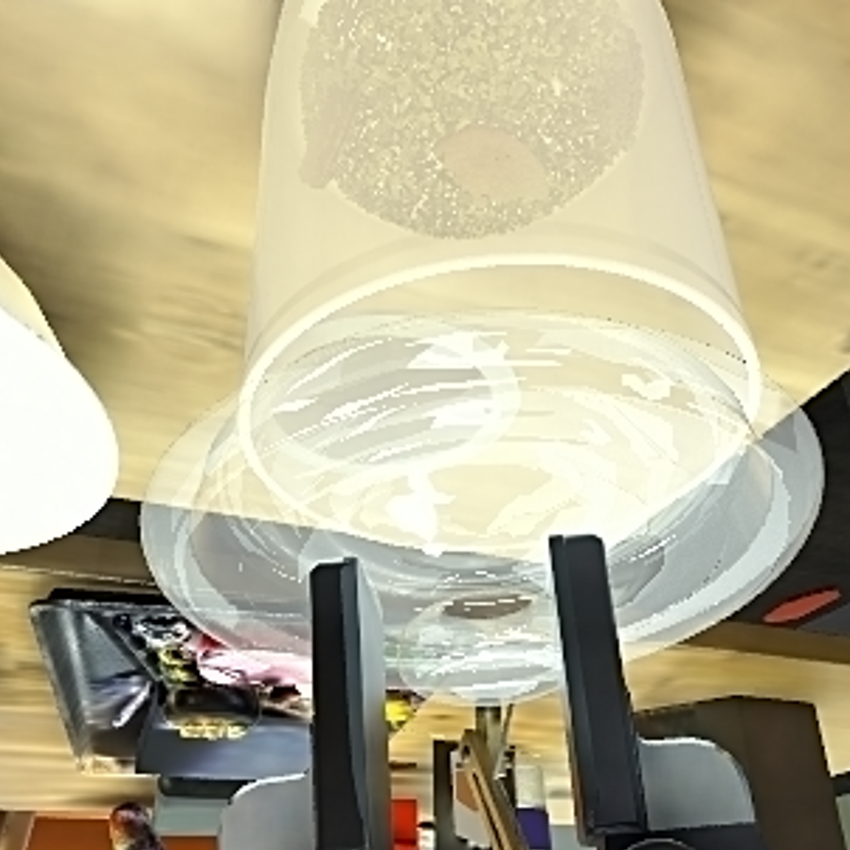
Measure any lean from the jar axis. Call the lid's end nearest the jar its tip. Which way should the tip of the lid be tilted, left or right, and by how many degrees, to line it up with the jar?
Right, 1.5 degrees
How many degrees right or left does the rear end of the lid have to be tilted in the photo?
1.5° left.
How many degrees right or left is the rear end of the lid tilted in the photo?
1.5° right.
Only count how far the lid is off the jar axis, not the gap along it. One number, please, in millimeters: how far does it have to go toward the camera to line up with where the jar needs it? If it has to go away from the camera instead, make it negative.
-17.7 mm
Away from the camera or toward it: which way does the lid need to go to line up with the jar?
away
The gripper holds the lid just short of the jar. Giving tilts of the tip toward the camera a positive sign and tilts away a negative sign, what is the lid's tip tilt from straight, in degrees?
-3.6°
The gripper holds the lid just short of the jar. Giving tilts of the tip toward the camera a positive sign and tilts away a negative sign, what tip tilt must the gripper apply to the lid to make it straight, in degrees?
+3.6°
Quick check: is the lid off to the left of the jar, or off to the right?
It's off to the left.
